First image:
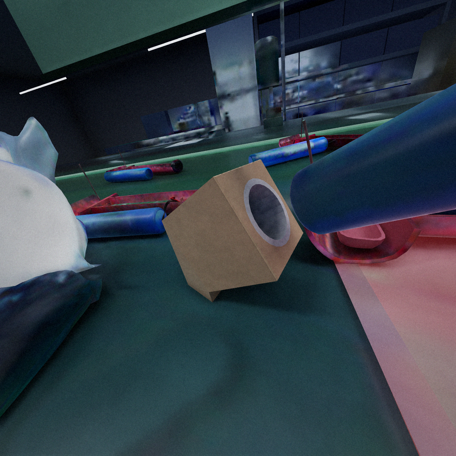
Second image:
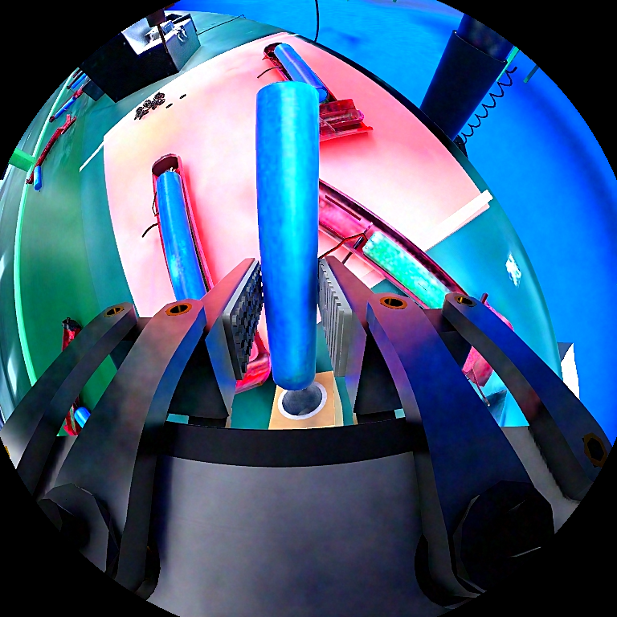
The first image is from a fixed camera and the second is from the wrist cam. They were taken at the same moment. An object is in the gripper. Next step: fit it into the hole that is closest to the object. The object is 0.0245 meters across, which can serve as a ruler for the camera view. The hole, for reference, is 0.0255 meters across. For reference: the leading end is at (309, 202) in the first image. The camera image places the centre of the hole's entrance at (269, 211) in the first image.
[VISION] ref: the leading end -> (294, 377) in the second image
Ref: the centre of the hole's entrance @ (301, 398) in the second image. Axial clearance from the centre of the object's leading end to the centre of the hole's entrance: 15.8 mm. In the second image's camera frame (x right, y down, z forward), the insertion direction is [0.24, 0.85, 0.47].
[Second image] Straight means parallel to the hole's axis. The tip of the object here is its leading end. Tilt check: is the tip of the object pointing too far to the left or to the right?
left
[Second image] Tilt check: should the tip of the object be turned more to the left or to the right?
right
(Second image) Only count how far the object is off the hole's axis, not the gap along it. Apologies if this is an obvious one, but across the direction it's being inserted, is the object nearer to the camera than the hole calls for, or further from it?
further
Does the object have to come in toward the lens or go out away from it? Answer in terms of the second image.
in
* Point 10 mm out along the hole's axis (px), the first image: (290, 201)
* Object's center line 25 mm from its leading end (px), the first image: (394, 172)
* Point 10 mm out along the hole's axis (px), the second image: (297, 388)
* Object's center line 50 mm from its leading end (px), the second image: (290, 299)
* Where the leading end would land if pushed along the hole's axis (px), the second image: (301, 394)
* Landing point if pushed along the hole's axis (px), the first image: (274, 218)
